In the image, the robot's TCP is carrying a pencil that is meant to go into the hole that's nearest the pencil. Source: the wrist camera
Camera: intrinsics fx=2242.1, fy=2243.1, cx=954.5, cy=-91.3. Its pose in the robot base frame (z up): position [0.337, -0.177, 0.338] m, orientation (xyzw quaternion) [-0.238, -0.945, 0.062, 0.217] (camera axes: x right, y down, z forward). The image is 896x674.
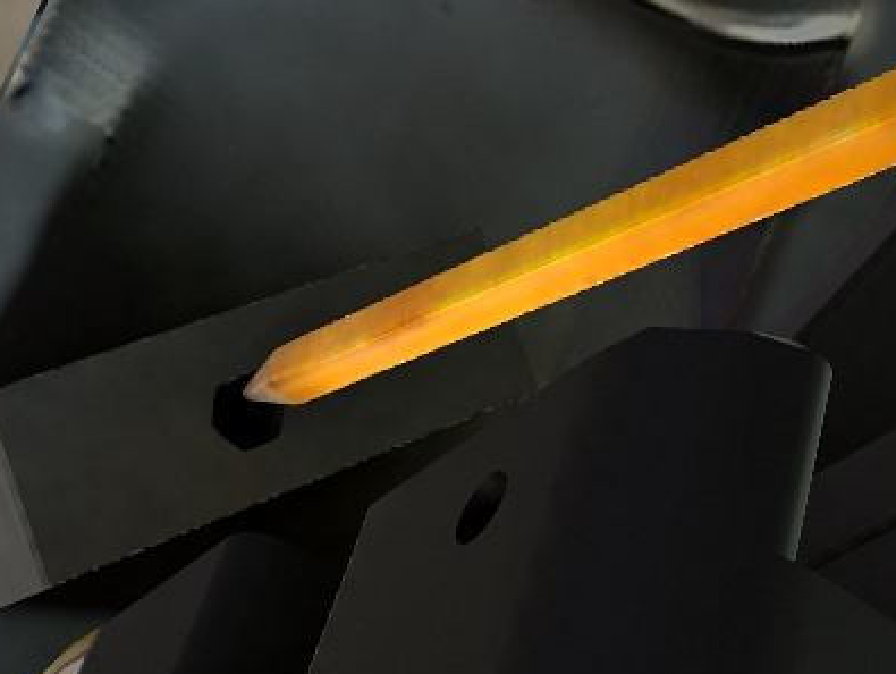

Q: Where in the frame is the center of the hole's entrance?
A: (248, 410)
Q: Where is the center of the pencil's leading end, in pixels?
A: (245, 394)
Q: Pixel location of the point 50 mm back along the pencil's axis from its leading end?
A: (423, 319)
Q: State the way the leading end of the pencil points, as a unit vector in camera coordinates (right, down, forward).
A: [-0.62, 0.32, 0.71]
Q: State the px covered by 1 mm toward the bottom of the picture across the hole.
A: 7.9
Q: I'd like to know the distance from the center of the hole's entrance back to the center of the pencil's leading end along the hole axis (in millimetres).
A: 1.8 mm
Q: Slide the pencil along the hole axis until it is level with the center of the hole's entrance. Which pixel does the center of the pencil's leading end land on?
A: (239, 397)
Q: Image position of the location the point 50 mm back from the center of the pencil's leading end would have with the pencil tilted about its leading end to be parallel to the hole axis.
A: (423, 307)
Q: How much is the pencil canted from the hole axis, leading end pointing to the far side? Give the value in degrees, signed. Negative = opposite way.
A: 1
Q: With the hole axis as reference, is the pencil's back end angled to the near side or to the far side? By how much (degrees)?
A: near side, 1°
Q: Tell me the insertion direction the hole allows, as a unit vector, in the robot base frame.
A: [0.33, 0.00, -0.94]
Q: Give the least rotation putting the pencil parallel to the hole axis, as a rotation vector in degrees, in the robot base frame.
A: [1, -1, 0]
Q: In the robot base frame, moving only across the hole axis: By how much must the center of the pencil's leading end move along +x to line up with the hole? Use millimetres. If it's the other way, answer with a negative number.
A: -0.2
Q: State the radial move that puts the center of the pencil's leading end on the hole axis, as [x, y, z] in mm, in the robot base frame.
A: [-0.2, 2.0, -0.1]
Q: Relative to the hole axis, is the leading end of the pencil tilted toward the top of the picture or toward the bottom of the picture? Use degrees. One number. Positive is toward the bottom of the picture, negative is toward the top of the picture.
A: -1
